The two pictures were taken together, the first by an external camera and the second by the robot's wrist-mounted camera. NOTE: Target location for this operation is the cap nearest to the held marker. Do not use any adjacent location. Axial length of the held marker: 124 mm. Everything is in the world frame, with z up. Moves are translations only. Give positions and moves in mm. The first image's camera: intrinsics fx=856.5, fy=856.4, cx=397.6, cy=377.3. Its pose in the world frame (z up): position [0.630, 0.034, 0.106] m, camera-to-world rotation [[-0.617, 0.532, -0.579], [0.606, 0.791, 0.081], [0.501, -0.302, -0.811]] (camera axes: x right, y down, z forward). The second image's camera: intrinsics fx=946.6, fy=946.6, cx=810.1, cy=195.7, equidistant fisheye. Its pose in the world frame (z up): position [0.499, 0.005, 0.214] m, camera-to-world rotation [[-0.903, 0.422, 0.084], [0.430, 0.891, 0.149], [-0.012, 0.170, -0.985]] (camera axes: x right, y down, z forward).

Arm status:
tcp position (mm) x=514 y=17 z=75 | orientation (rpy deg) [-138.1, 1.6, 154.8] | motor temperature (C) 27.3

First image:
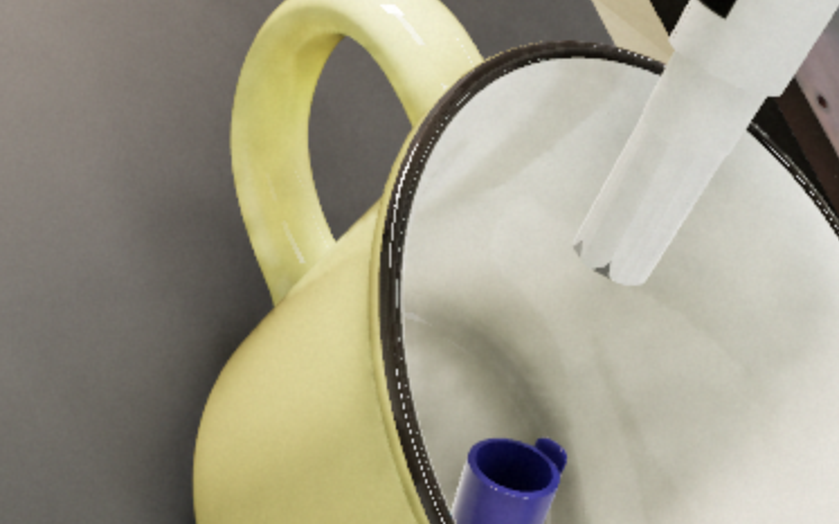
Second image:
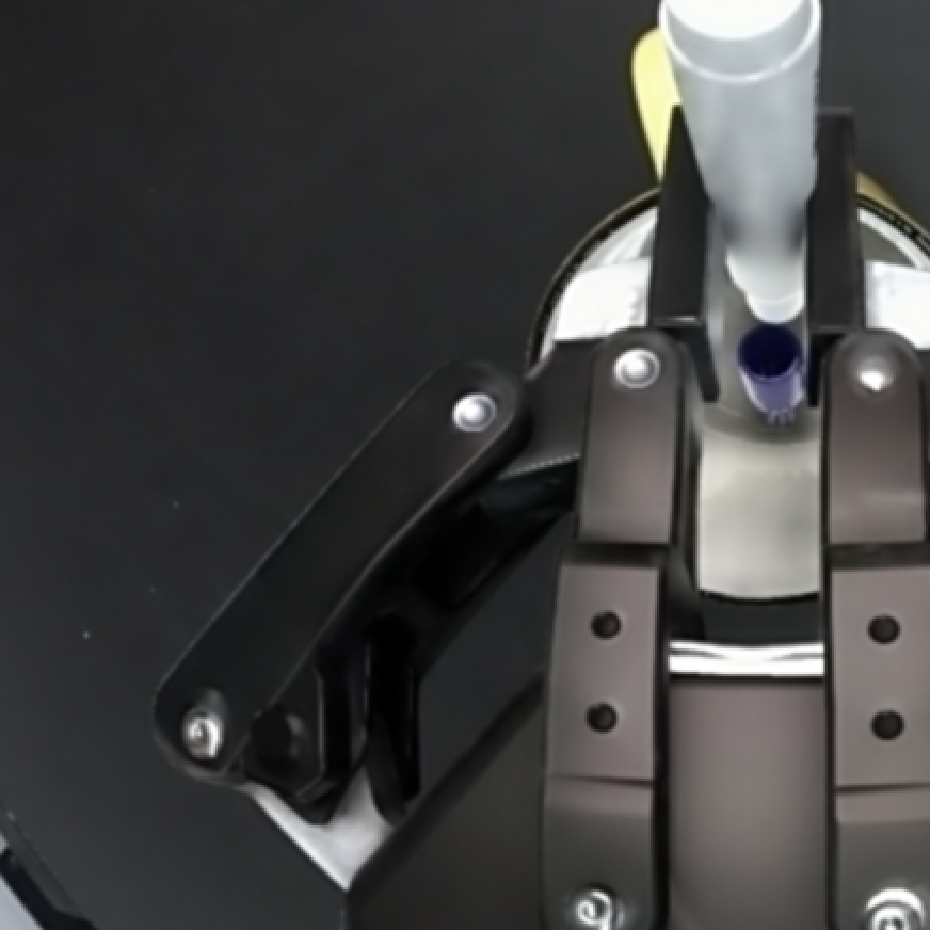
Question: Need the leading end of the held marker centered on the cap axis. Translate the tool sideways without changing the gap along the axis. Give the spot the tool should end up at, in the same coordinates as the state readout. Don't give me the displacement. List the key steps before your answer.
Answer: Now at x=514 y=17 z=75
Move by x=3 y=-3 z=-1
x: 514 + 3 = 517
y: 17 - 3 = 14
z: 75 - 1 = 74
Answer: x=517 y=14 z=74
